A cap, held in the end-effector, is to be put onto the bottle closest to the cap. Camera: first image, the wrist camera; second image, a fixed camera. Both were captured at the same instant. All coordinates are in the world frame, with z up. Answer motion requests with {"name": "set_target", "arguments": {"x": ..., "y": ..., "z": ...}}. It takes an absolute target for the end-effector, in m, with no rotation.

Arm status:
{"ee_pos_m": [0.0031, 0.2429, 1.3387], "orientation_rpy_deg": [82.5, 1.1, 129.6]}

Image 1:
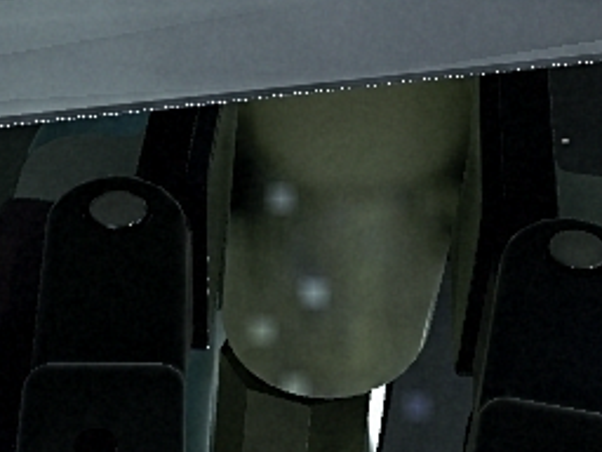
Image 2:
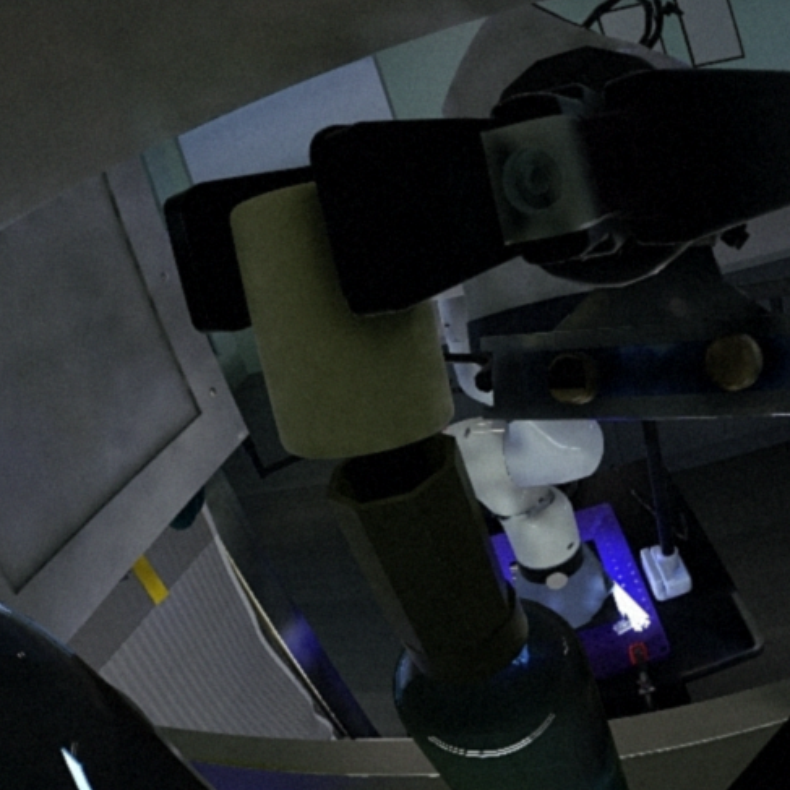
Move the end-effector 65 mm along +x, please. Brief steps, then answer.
Now at [0.0031, 0.2429, 1.3387]
Move by [0.0650, 0.0000, 0.0000]
x: 0.0031 + 0.0650 = 0.0681
y: 0.2429 + 0.0000 = 0.2429
z: 1.3387 + 0.0000 = 1.3387
Answer: {"name": "set_target", "arguments": {"x": 0.0681, "y": 0.2429, "z": 1.3387}}
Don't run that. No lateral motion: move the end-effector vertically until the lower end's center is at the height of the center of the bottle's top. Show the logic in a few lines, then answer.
Now at [0.0031, 0.2429, 1.3387]
Move by [0.0000, 0.0000, -0.0054]
x: 0.0031 + 0.0000 = 0.0031
y: 0.2429 + 0.0000 = 0.2429
z: 1.3387 - 0.0054 = 1.3333
Answer: {"name": "set_target", "arguments": {"x": 0.0031, "y": 0.2429, "z": 1.3333}}
